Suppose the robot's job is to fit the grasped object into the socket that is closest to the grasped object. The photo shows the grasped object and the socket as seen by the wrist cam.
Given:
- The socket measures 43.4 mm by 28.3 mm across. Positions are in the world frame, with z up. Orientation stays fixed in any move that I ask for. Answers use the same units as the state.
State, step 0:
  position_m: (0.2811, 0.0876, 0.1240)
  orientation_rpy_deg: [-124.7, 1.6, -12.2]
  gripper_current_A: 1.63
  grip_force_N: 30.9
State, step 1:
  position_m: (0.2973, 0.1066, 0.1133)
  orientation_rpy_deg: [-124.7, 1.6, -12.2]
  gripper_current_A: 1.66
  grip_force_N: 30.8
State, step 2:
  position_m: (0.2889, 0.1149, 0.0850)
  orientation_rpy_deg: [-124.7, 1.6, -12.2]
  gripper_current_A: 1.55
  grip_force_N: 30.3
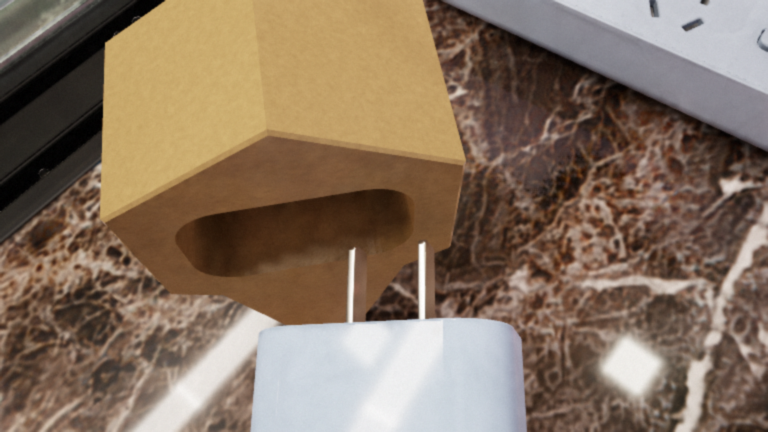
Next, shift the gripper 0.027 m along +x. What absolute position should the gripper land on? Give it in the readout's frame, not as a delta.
(0.3159, 0.1149, 0.0850)

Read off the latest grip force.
30.3 N

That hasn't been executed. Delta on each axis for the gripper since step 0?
(0.0078, 0.0273, -0.0390)
